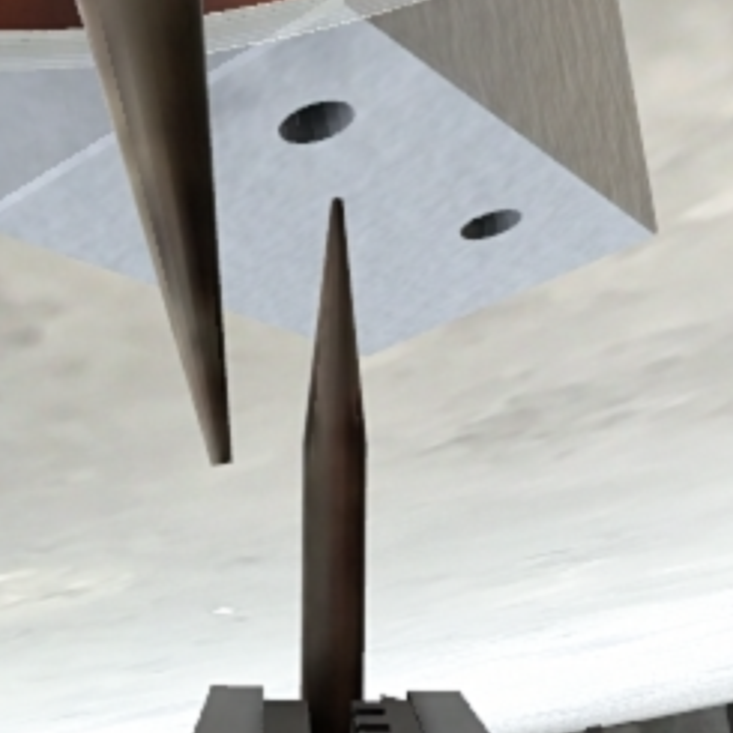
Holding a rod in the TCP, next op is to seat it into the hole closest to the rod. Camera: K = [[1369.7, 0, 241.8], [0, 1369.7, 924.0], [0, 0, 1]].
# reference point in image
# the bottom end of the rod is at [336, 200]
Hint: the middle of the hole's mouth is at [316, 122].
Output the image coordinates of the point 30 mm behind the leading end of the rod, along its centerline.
[332, 652]
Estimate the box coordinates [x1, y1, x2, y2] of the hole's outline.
[279, 100, 354, 143]
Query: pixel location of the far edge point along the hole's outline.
[320, 141]
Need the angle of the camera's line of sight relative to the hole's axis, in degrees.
65°
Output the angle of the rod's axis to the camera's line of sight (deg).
66°
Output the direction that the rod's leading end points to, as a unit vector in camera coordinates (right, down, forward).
[0.01, -1.00, -0.07]
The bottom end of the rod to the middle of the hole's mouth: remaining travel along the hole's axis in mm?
6.8 mm
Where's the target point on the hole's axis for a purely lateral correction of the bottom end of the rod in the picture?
[335, 222]
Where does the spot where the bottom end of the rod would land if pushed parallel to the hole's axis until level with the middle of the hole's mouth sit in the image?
[317, 97]
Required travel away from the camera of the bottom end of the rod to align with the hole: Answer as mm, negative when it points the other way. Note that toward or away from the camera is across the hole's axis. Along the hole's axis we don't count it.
3.4
